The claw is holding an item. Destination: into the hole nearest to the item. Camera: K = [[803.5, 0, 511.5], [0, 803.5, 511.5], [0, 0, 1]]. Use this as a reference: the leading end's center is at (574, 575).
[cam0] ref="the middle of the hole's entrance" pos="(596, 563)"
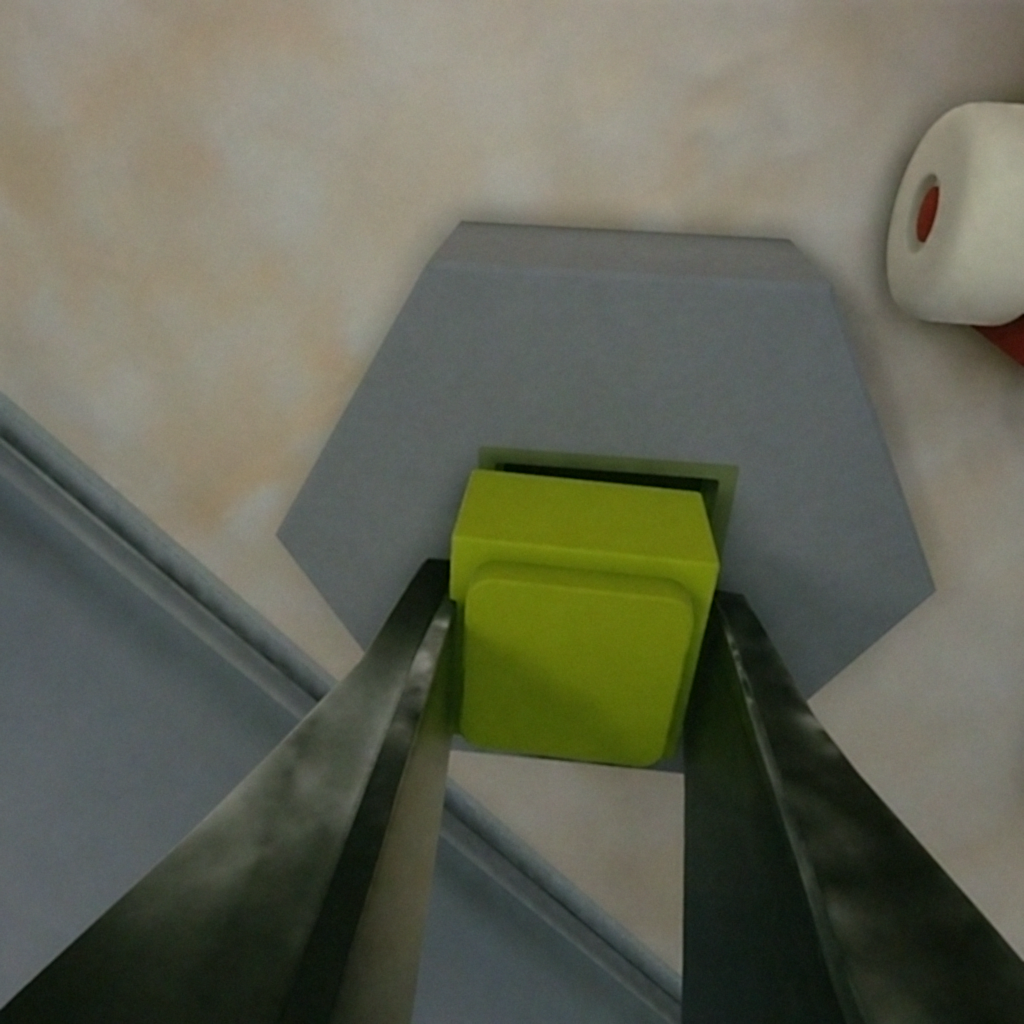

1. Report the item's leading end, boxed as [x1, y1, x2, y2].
[463, 467, 701, 671]

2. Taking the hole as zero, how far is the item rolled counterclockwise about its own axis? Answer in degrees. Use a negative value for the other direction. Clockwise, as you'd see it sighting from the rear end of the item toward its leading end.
-2

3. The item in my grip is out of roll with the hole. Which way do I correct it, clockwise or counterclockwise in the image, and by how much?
Counterclockwise, by 2°.

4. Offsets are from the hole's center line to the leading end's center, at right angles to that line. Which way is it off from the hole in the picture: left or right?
Left

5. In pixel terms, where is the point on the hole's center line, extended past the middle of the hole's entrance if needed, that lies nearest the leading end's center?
(596, 585)

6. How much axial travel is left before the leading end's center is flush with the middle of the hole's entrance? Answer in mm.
5.7 mm

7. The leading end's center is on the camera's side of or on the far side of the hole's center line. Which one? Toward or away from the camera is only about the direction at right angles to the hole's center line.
Camera's side

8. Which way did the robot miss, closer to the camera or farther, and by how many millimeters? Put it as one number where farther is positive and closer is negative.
-1.6 mm

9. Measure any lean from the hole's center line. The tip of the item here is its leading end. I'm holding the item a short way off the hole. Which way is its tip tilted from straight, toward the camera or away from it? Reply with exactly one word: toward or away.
away

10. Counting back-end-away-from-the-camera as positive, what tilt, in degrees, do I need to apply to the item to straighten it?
2 degrees

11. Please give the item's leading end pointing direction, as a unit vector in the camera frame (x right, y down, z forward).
[0.09, -0.47, 0.88]

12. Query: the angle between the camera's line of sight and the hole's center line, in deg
34

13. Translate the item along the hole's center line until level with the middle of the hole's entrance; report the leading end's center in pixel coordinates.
(575, 554)

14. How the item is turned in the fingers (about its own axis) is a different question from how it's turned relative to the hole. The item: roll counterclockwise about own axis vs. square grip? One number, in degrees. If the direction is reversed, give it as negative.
-1
